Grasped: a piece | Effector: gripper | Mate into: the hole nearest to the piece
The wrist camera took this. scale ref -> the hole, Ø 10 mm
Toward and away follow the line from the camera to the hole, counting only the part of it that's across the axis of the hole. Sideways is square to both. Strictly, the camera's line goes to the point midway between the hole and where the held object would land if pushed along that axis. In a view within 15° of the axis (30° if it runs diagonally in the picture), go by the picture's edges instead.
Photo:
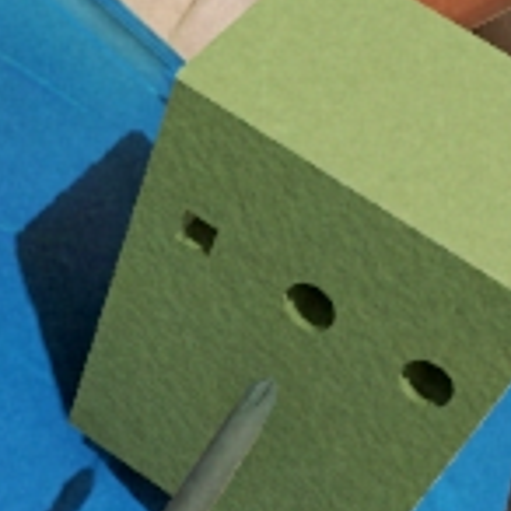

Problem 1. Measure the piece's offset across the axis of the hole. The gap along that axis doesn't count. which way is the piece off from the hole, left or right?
right
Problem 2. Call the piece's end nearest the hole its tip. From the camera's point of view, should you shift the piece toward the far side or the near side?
The near side
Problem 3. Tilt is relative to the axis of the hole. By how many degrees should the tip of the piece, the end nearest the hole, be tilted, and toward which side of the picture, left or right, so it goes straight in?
5.7° to the right
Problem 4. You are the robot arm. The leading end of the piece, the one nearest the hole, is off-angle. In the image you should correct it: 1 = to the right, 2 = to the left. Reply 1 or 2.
1
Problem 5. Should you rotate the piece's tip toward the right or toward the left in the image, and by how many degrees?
Toward the right, 5.7°
